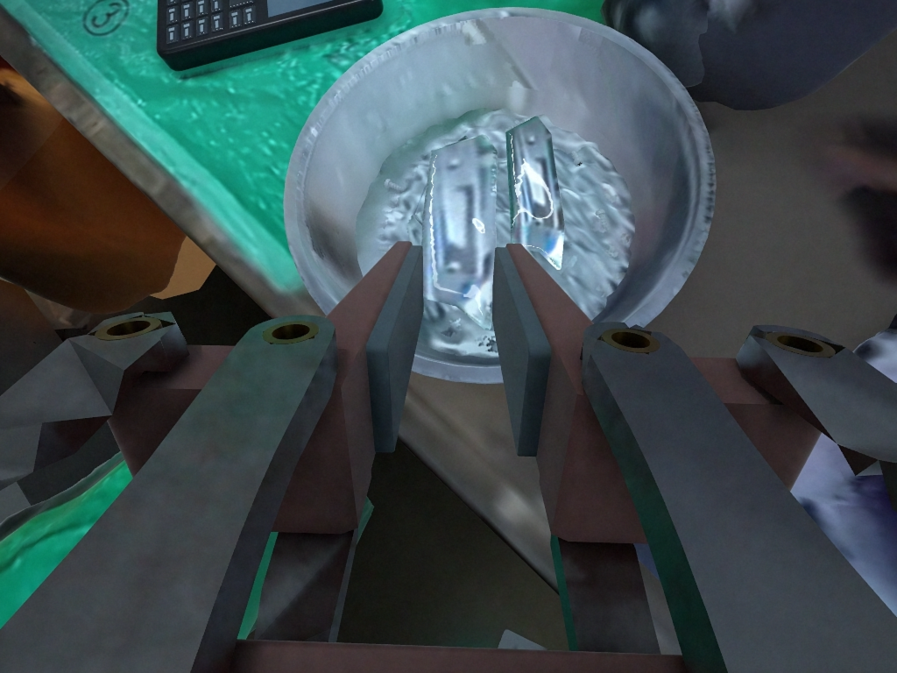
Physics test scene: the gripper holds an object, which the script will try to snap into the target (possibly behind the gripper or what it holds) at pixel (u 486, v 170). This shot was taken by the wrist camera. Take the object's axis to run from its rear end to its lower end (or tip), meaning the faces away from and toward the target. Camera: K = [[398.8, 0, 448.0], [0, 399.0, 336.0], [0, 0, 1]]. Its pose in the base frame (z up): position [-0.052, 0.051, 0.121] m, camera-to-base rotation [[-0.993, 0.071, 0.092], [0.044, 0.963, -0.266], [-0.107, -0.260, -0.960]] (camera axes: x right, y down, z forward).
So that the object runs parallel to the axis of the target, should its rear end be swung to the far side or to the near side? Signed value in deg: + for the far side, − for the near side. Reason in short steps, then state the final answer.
If it were straight, the object would be seen about 31° from end-on
It's seen about 28° from end-on
Its rear end leans 31 - 28 = 3° to the near side, so its lower end points to the far side
Answer: +3
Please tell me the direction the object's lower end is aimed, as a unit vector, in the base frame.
[0.11, -0.05, -0.99]
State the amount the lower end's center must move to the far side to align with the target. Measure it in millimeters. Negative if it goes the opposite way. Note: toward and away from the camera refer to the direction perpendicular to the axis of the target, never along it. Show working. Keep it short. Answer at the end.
Lower end at [459, 225], target at [486, 170]
Gap along the axis ≈ 10.9 mm
Pushed straight in, it lands at [462, 242]
Its miss has a component of 69.4 px to the near side
Scale that way ≈ 2.63 px/mm
Offset = 69.4 / 2.63 = 26.4 mm
Answer: +26.4
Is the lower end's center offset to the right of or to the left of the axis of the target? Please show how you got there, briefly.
Lower end at [459, 225], target at [486, 170]
Gap along the axis ≈ 10.9 mm
Pushed straight in, it lands at [462, 242]
Its miss has a component of 29.9 px left
Scale that way ≈ 3.01 px/mm
Offset = 29.9 / 3.01 = 9.9 mm
Answer: left
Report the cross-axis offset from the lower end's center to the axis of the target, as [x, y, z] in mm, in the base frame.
[-9.8, -26.4, 0.0]
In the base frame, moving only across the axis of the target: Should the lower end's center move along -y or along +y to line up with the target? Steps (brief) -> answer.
Move right ≈ 9.9 mm, along [-1.00, 0.00, 0.00]
Move to the far side ≈ 26.4 mm, along [0.00, -1.00, 0.00]
y: 9.9 × 0.0 + 26.4 × -1.0 = -26.4 mm
Answer: -y
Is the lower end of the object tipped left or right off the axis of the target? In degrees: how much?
left, 6°
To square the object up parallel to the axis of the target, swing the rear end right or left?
left
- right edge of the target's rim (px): [697, 146]
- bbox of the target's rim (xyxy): [296, 17, 699, 367]
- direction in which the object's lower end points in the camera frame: [-0.01, 0.22, 0.98]
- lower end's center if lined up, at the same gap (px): [486, 147]
